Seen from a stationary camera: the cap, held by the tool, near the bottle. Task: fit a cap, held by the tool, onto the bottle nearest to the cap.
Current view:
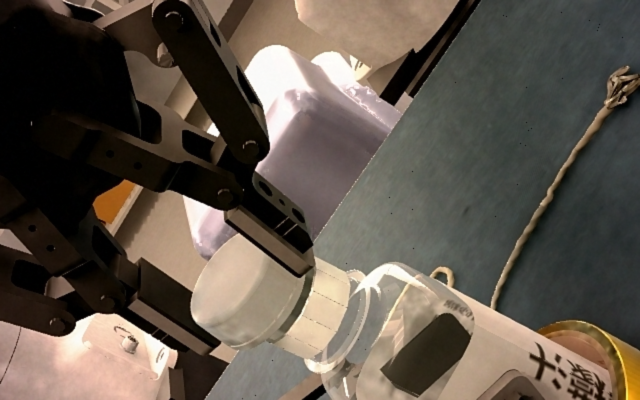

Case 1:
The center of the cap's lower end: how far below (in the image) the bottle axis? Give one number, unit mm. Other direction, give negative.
4.6
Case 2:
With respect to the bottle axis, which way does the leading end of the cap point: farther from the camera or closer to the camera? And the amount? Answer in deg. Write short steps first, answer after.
If it were straight, the cap would be seen about 68° from end-on
It's seen about 61° from end-on
Its tail end leans 68 - 61 = 7° closer to the camera, so its leading end points farther from the camera
Answer: 7° farther
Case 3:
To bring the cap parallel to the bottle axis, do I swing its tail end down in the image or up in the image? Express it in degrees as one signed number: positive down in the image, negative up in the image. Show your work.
Leading end at (264, 300)
10 mm back along its center line: (244, 286)
If it were straight, that would be at (240, 289)
The difference has a component of 4.5 px up in the image
At about 2.86 px/mm, that's 4.5 / 2.86 = 1.6 mm
Its tail end leans asin(1.6 / 10) = 9° that way, so its leading end points down in the image
Answer: 9
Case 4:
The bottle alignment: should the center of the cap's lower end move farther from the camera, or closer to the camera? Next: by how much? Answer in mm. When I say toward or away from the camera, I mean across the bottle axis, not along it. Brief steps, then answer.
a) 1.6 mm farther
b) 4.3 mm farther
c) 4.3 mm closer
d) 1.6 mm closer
Leading end at (264, 300), bottle at (288, 298)
Gap along the axis ≈ 5.9 mm
Pushed straight on, it lands at (278, 307)
Its miss has a component of 4.7 px farther from the camera
Scale that way ≈ 1.09 px/mm
Offset = 4.7 / 1.09 = 4.3 mm
Answer: c
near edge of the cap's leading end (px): (290, 315)
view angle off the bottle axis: 67°
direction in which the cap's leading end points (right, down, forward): [0.68, 0.56, 0.47]
